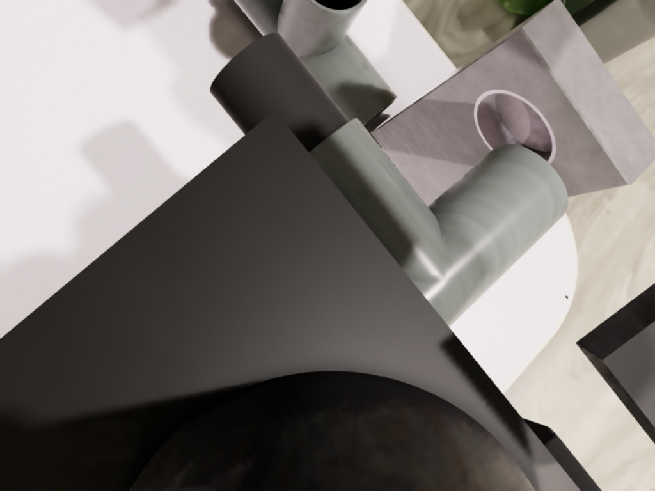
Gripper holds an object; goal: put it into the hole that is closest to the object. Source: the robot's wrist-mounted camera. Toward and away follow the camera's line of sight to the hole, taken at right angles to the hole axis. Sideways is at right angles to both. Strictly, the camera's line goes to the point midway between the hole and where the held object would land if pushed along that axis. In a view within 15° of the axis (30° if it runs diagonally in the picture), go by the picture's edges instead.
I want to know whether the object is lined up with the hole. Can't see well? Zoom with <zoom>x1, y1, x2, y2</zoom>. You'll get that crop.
<zoom>315, 40, 655, 380</zoom>
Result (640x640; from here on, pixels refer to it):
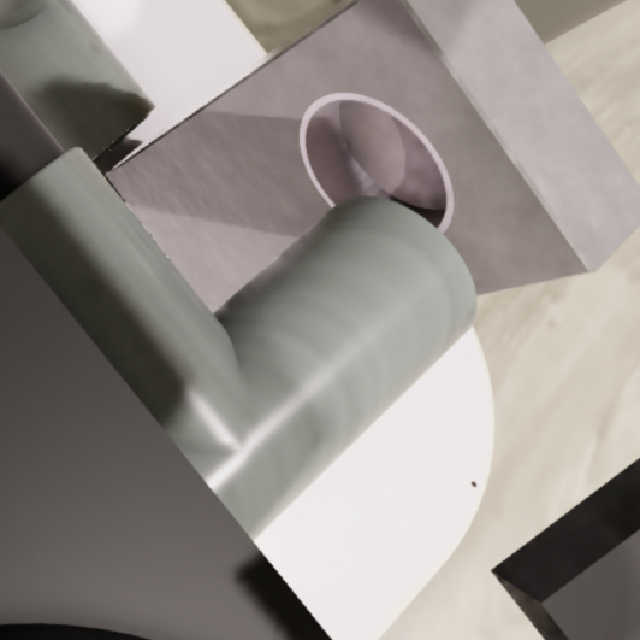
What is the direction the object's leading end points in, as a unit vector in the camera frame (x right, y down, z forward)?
[0.73, -0.63, 0.26]
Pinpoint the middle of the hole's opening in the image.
(372, 172)
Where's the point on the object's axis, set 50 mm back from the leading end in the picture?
(203, 450)
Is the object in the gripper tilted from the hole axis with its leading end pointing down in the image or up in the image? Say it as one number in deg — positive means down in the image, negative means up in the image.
1
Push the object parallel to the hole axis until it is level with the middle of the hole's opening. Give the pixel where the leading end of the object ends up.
(465, 204)
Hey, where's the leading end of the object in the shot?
(399, 268)
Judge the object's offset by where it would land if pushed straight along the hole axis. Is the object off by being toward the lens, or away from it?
Toward the lens, 12.0 mm.
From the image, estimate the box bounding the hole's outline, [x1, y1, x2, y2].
[305, 99, 446, 240]
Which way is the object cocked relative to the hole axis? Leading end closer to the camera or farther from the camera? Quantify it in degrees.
0°
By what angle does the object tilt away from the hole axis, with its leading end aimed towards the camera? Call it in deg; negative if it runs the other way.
0
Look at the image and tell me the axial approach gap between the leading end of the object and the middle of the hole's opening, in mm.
19.0 mm
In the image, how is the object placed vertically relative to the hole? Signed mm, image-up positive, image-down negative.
-16.2 mm
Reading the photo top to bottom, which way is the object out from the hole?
Toward the bottom
